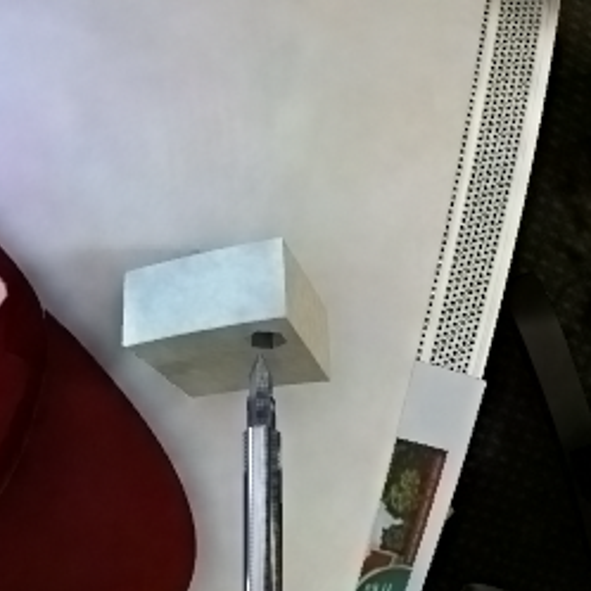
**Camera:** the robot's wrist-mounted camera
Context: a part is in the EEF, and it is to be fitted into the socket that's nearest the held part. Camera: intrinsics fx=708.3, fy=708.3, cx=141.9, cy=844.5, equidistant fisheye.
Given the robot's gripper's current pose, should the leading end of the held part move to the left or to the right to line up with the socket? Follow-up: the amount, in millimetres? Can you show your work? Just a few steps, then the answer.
Leading end at (259, 355), socket at (265, 340)
Gap along the axis ≈ 3.5 mm
Pushed straight in, it lands at (259, 343)
Its miss has a component of 6.3 px to the left
Scale that way ≈ 4.16 px/mm
Offset = 6.3 / 4.16 = 1.5 mm
Answer: 1.5 mm right
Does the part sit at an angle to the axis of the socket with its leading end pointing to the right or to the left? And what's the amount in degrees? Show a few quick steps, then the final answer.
Leading end at (259, 355)
50 mm back along its center line: (263, 546)
If it were straight, that would be at (260, 546)
The difference has a component of 2.4 px to the right
At about 4.35 px/mm, that's 2.4 / 4.35 = 0.6 mm
Its tail end leans asin(0.6 / 50) = 1° that way, so its leading end points to the left
Answer: 1 deg left
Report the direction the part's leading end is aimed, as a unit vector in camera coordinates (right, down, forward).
[0.01, -0.98, -0.21]
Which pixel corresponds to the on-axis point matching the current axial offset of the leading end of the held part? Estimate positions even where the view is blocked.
(266, 352)
